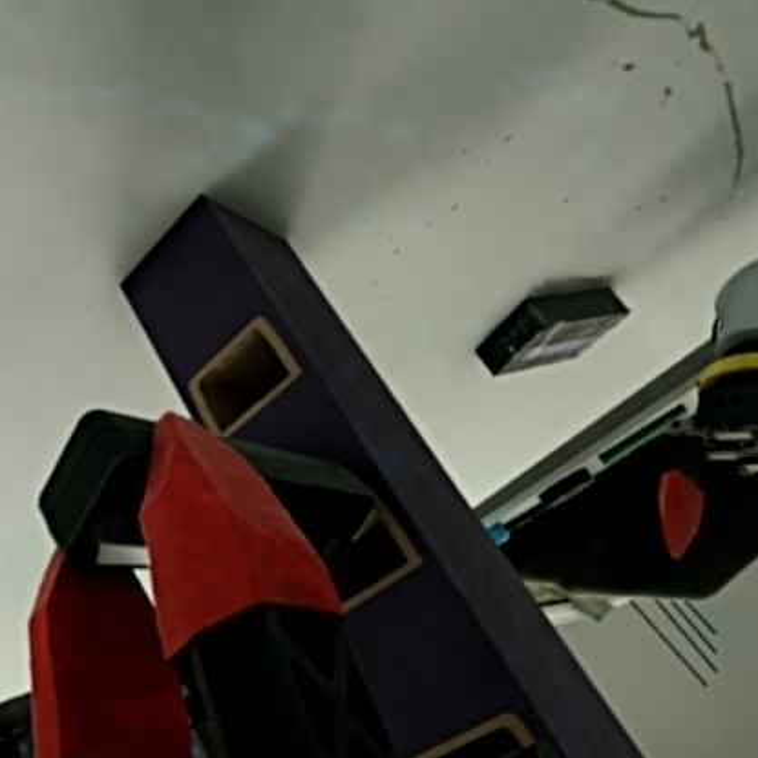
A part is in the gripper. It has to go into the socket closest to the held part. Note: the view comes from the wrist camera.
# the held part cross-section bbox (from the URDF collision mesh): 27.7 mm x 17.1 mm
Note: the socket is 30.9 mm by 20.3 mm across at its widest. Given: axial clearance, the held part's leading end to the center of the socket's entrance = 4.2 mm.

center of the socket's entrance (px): (345, 558)
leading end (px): (336, 517)
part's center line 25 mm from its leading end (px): (280, 510)
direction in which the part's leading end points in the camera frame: [0.67, 0.16, 0.72]
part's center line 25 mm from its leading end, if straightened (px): (290, 520)
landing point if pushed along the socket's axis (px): (342, 516)
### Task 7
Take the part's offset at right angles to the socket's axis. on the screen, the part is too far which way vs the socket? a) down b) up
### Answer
b
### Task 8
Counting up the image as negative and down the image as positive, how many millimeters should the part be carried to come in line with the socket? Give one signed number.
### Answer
+12 mm
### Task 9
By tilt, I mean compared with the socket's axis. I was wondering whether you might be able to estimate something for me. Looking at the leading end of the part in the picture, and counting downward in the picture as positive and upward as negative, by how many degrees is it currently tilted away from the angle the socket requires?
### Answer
+7.2°
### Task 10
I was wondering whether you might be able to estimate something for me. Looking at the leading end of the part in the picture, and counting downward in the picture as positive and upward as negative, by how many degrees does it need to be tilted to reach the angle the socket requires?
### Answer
-7.2°
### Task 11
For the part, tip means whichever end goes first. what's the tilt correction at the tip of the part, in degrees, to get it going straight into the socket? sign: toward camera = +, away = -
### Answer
-6.4°
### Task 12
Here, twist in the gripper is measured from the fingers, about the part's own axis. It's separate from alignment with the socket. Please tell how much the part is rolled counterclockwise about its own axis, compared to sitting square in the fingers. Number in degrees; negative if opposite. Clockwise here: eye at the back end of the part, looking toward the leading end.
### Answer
18.4
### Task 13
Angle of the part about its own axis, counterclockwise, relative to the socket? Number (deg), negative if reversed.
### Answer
19.4
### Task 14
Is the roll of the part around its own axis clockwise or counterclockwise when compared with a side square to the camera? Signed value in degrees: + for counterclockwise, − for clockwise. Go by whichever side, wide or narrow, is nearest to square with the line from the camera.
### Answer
-31.8
